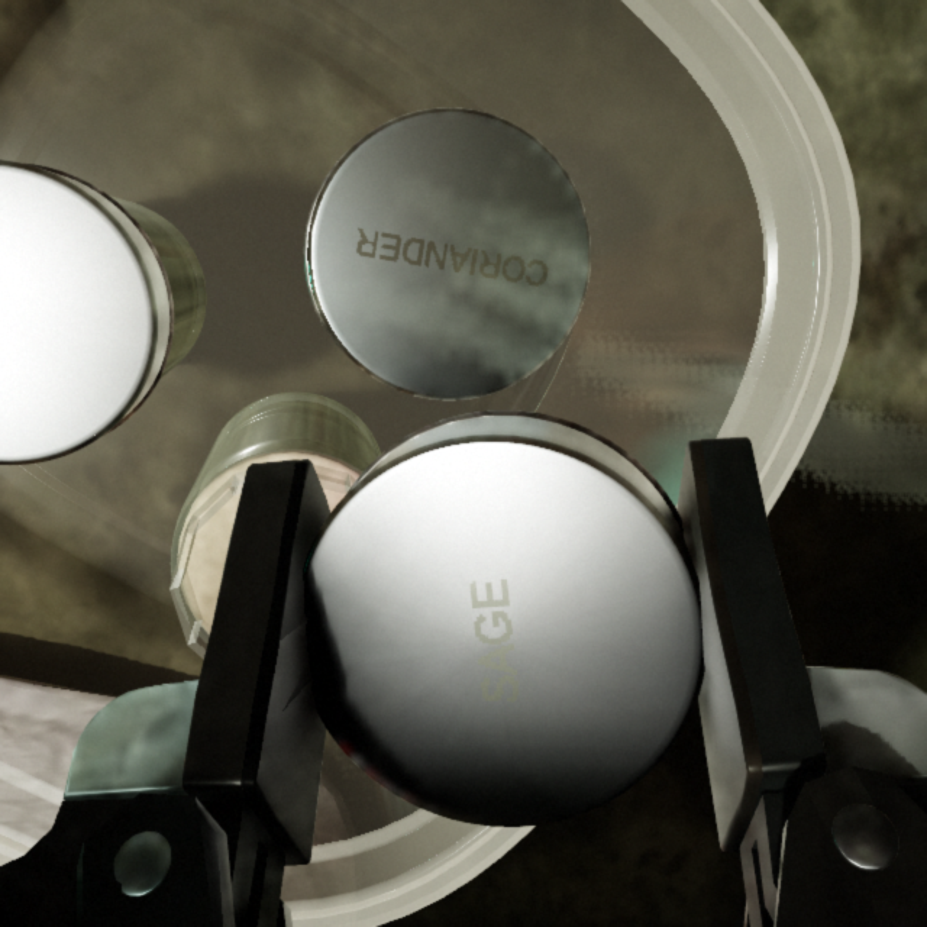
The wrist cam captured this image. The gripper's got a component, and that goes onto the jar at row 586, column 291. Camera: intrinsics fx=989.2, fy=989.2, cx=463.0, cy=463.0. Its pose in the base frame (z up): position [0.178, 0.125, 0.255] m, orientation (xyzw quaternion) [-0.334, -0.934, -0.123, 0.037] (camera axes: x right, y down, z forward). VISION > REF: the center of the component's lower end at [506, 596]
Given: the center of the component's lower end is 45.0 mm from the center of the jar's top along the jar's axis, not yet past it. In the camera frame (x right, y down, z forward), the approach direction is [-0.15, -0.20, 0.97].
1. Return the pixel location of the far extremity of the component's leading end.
[537, 770]
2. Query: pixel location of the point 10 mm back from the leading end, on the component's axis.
[498, 626]
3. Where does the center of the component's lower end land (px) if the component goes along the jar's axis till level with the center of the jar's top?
[452, 503]
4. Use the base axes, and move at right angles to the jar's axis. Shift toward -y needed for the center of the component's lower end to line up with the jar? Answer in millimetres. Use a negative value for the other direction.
+6.4
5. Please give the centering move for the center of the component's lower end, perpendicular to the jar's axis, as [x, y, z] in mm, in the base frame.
[28.5, -6.4, 0.0]
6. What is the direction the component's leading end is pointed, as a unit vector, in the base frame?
[-0.21, 0.18, -0.96]
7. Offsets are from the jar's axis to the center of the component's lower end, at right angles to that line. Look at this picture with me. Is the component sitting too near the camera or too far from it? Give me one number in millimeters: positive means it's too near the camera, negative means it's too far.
+7.6 mm
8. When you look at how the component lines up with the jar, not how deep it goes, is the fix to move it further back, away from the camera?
Yes
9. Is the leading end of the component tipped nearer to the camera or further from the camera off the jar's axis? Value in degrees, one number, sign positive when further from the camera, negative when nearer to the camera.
+4
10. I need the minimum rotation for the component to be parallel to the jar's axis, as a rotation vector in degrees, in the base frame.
[-10, -12, 0]
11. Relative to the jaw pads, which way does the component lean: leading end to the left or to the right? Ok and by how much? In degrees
Right, 3 degrees
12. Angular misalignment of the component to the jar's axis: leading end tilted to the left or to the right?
Right
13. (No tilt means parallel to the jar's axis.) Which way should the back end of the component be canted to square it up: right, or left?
It should be canted right.
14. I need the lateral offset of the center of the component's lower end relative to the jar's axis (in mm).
29.2 mm
